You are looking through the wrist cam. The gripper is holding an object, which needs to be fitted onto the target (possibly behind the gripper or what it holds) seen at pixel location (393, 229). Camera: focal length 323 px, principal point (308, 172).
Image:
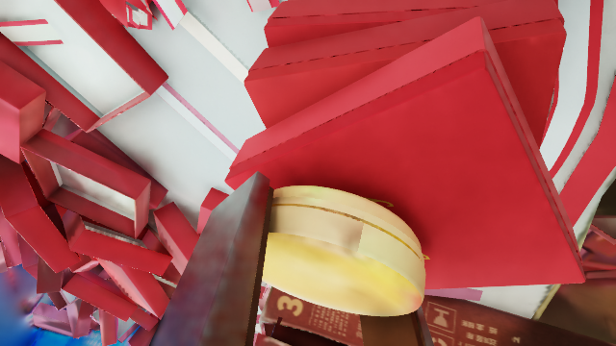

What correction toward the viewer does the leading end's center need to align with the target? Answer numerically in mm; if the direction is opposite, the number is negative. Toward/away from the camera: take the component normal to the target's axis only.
-1.6
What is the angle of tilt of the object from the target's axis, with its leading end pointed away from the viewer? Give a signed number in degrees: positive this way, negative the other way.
-5
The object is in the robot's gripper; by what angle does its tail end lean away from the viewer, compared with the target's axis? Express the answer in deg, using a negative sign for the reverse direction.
5
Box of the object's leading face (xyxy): [256, 183, 421, 269]
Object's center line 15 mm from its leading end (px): (322, 275)
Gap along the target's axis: 7.3 mm
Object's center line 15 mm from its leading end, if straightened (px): (322, 274)
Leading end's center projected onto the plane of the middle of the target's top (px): (338, 215)
